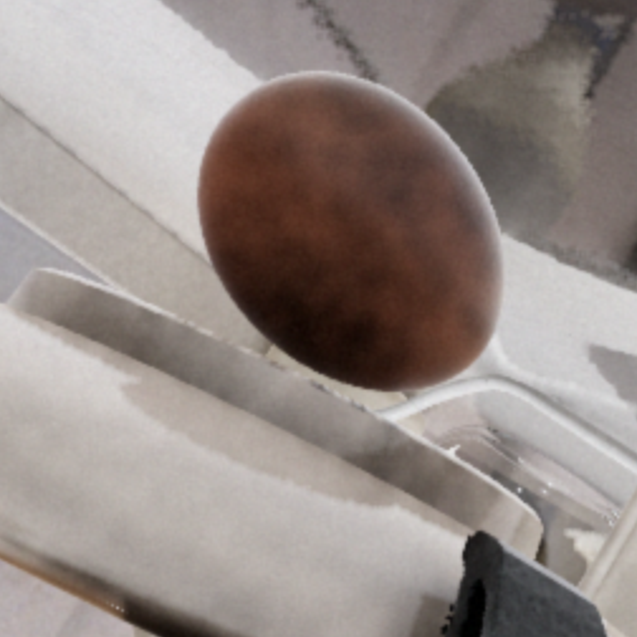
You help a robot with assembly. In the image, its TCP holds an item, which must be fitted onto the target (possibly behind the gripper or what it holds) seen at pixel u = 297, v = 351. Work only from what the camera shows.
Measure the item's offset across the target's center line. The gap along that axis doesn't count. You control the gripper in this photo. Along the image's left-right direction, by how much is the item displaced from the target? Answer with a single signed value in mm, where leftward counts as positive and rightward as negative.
-3.7 mm

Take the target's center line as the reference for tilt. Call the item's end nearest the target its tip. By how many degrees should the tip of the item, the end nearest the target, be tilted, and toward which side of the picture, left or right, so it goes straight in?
6° to the right

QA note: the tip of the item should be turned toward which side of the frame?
Right

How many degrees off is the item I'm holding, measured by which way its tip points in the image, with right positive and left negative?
-6°

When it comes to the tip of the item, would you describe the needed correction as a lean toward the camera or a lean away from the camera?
Toward

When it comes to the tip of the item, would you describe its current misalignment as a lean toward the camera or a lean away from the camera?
Away
